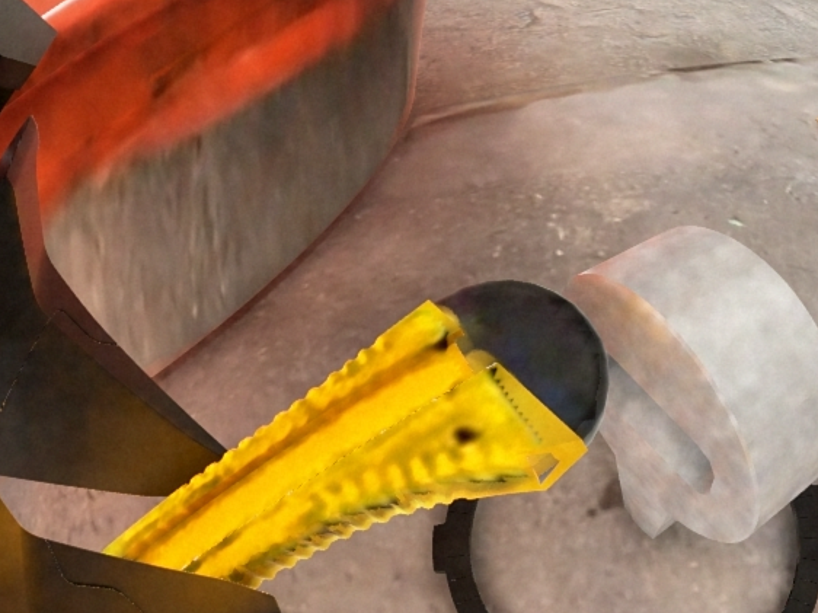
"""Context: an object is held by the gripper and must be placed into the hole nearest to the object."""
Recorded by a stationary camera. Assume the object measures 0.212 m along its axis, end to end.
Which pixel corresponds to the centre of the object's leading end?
[591, 328]
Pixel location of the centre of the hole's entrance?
[645, 417]
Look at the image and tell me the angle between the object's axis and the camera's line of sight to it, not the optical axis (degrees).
74°
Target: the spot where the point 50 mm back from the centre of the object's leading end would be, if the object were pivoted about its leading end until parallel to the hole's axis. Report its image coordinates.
[370, 463]
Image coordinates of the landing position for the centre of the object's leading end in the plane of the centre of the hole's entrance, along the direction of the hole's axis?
[609, 318]
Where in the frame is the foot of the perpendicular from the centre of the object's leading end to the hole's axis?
[629, 428]
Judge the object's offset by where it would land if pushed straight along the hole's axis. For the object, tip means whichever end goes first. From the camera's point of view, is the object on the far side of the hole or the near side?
The near side
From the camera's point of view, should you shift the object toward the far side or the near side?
The far side
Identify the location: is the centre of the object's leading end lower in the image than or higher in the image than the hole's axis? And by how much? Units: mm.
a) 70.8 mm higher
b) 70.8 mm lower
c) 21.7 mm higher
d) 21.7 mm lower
c
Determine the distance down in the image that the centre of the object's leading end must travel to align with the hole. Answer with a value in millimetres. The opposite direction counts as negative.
21.7
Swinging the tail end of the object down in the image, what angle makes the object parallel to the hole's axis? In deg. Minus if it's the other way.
1
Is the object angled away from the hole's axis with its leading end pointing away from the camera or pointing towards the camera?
Towards
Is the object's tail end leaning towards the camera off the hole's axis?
No
